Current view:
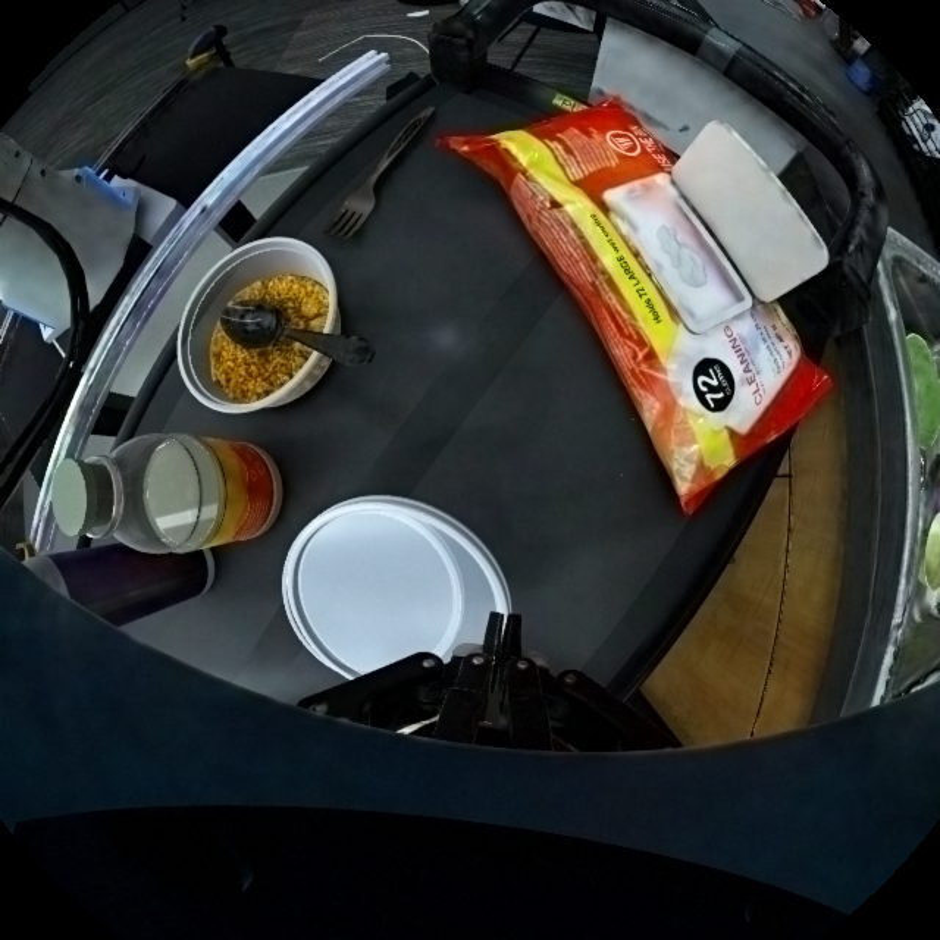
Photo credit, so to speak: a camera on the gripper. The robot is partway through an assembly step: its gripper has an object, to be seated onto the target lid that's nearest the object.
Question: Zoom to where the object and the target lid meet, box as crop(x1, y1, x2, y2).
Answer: crop(170, 330, 670, 830)
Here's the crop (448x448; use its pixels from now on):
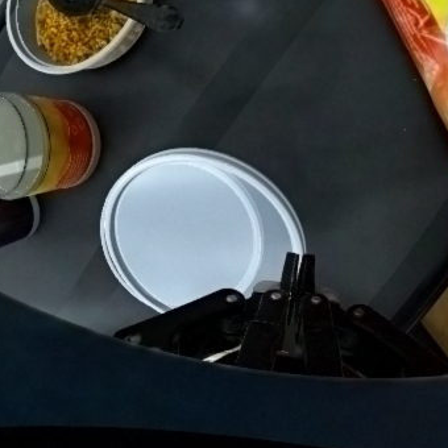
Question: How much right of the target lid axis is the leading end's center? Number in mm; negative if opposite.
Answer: 24.7
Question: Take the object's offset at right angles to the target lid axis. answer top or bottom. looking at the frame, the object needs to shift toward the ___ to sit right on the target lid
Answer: bottom
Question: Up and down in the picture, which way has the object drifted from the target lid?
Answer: Up
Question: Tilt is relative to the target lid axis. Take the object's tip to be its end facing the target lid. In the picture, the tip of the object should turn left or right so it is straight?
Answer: left
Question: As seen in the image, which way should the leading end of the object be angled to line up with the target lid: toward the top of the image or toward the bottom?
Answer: bottom
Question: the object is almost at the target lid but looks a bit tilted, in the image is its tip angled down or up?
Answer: its tip is angled up.
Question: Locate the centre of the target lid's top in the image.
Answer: (176, 240)
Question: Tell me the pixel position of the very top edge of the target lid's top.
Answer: (174, 155)
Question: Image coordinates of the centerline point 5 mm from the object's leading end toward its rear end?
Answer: (197, 252)
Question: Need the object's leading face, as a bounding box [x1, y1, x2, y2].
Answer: [109, 147, 306, 323]
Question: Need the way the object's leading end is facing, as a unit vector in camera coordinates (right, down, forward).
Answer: [0.13, -0.22, 0.97]
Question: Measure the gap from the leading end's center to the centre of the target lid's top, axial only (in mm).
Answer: 37.4
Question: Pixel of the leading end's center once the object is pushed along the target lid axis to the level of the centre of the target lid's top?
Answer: (211, 231)
